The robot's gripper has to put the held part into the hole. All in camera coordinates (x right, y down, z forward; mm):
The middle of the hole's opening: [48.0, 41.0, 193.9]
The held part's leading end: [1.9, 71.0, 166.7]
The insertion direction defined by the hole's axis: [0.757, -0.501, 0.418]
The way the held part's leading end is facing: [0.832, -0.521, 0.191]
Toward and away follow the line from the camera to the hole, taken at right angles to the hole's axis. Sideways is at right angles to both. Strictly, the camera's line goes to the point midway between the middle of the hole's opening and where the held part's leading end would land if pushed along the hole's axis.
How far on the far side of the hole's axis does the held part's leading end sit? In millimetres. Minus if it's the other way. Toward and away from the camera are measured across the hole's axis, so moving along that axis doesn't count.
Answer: -1.7
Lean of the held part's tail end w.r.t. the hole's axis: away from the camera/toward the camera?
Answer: away
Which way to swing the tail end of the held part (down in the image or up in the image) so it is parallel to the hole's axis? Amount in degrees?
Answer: down, 5.9 degrees
